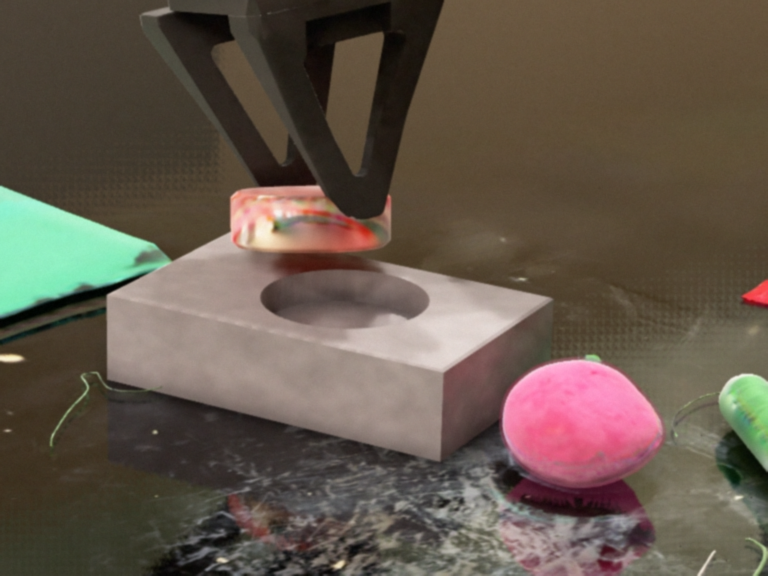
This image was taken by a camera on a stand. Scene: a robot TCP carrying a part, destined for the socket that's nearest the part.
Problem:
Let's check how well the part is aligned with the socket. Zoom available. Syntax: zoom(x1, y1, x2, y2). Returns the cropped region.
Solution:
zoom(150, 120, 510, 480)
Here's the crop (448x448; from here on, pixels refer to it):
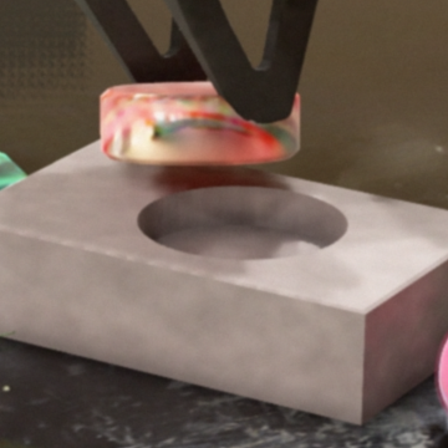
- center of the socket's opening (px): (242, 221)
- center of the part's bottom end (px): (200, 156)
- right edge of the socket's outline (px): (348, 224)
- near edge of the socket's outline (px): (242, 259)
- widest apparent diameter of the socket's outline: 210 px
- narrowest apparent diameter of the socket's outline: 73 px
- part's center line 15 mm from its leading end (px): (199, 99)
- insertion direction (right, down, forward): [-0.03, 0.94, 0.34]
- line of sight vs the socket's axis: 70°
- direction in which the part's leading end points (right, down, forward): [0.00, 0.99, 0.11]
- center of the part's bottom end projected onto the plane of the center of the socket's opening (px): (199, 189)
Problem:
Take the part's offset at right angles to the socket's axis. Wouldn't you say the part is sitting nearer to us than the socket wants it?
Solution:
No
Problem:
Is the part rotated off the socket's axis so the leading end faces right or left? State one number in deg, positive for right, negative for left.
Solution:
1
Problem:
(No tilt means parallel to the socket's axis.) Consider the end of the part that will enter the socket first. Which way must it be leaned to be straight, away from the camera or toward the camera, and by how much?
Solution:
Away from the camera, 14°
